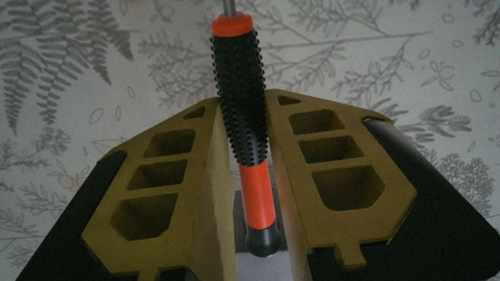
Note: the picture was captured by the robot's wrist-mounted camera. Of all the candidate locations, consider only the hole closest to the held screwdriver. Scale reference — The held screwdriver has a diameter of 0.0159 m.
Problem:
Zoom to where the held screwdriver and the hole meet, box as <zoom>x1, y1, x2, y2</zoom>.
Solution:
<zoom>190, 111, 360, 281</zoom>
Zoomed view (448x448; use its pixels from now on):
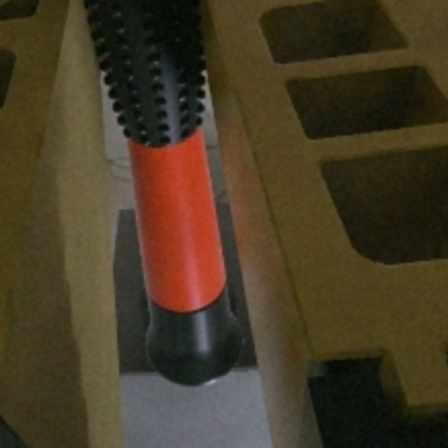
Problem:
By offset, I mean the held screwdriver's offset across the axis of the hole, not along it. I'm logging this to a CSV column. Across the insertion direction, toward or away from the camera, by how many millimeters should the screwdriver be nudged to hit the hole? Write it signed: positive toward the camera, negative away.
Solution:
-10
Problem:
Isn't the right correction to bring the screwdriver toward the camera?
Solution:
No
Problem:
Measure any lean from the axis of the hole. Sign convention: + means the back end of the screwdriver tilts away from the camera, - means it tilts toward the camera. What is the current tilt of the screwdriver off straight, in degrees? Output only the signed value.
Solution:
-3
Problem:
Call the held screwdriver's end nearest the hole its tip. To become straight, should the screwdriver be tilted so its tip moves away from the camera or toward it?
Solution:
It should be tilted so its tip moves toward the camera.
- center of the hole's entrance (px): (186, 304)
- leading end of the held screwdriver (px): (195, 347)
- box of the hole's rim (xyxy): [137, 267, 237, 346]
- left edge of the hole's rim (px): (137, 312)
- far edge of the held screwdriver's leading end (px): (188, 308)
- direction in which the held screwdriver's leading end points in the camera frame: [0.11, 0.79, 0.60]
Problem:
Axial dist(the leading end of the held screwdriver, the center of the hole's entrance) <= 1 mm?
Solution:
yes
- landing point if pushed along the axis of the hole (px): (195, 349)
